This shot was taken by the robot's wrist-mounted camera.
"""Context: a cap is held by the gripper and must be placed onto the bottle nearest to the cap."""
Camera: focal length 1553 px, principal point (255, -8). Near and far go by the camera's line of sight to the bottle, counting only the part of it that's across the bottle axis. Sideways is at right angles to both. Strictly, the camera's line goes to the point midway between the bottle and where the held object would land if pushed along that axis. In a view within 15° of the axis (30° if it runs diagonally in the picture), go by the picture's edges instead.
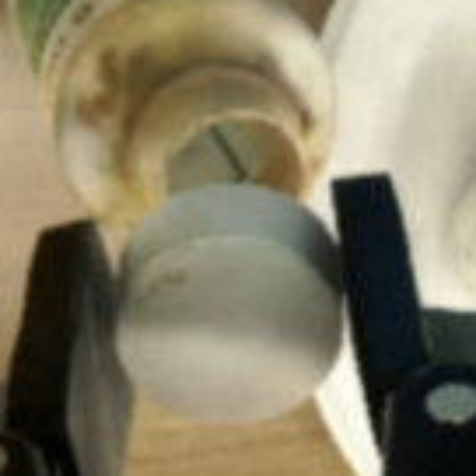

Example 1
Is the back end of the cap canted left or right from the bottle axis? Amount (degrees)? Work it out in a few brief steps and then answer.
Leading end at (229, 276)
10 mm back along its center line: (230, 329)
If it were straight, that would be at (251, 317)
The difference has a component of 24.6 px left
At about 8.77 px/mm, that's 24.6 / 8.77 = 2.8 mm
Its back end leans asin(2.8 / 10) = 16° that way, so its leading end points right
=> 16° left
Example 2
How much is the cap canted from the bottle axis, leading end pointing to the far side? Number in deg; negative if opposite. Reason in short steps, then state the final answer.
Leading end at (229, 276)
10 mm back along its center line: (230, 329)
If it were straight, that would be at (251, 317)
The difference has a component of 2.5 px to the far side
At about 7.46 px/mm, that's 2.5 / 7.46 = 0.3 mm
Its back end leans asin(0.3 / 10) = 2° that way, so its leading end points to the near side
=> -2
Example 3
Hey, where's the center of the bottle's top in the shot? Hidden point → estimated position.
(236, 183)
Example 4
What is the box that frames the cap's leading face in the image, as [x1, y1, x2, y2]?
[117, 181, 342, 366]
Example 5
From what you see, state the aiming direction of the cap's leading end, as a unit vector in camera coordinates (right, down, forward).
[-0.02, -0.45, 0.90]
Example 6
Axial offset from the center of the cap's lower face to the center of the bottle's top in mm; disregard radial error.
21.9 mm
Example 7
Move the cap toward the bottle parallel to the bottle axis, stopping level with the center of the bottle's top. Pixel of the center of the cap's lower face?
(189, 201)
